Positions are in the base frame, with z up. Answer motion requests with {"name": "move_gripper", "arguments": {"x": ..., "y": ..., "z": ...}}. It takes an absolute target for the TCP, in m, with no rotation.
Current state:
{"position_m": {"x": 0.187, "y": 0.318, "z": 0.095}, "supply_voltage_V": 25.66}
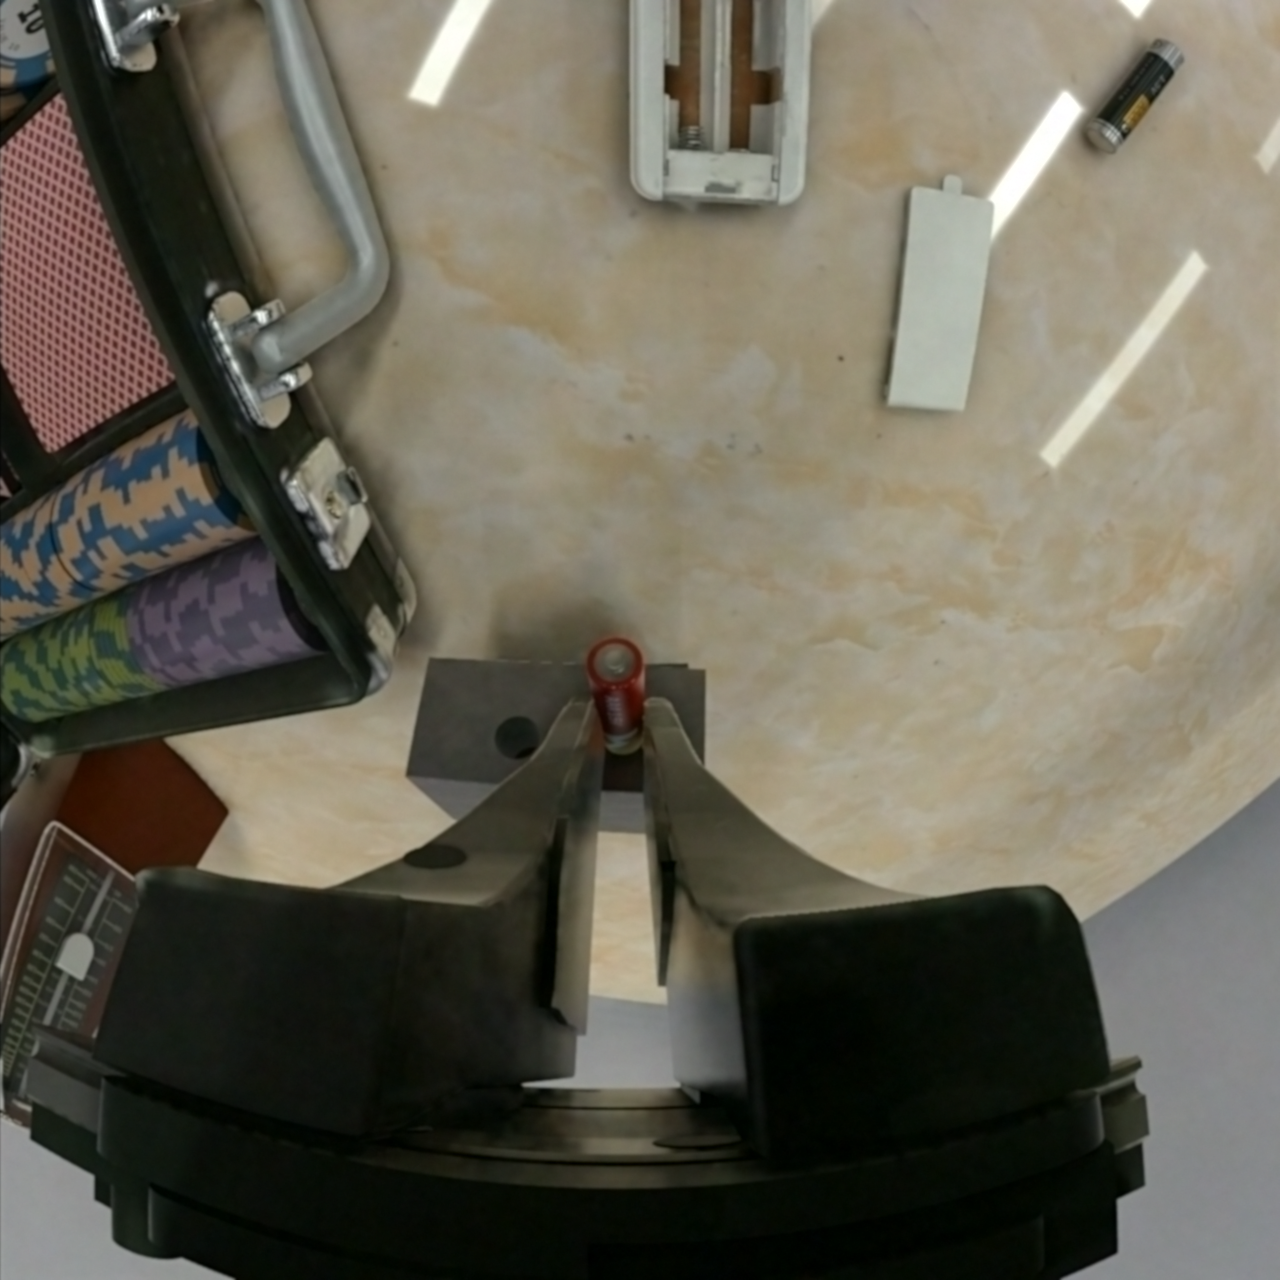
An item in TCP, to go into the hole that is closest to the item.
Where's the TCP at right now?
{"x": 0.187, "y": 0.318, "z": 0.095}
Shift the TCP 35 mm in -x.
{"name": "move_gripper", "arguments": {"x": 0.152, "y": 0.318, "z": 0.095}}
